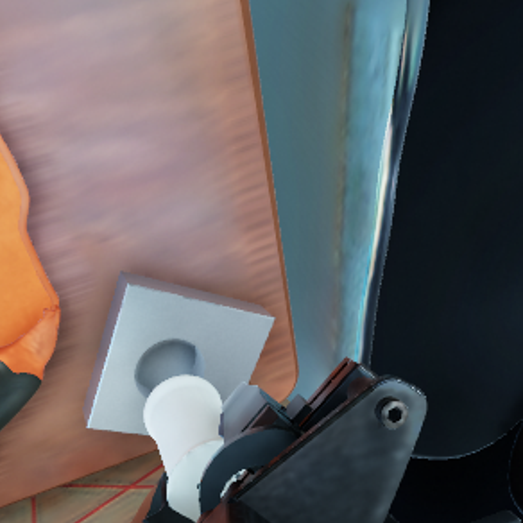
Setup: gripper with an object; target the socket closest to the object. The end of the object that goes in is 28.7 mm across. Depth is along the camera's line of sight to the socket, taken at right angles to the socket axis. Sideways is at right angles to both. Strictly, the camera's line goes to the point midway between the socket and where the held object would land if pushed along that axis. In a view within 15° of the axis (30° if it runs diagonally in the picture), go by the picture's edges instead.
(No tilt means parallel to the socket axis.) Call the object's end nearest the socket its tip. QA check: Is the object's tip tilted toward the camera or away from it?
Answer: The tip is tilted 7° away from the camera.

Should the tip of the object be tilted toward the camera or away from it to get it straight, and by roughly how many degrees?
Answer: Toward the camera, 7°

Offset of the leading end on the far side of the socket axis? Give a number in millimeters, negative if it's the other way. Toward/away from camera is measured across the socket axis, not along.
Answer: 0

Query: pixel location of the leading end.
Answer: (182, 410)

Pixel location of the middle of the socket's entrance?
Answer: (170, 372)

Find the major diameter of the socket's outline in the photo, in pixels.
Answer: 73 px

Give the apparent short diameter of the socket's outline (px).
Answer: 62 px

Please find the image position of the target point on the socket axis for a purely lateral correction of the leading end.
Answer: (189, 406)

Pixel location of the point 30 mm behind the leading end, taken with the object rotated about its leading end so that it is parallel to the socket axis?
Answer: (208, 460)
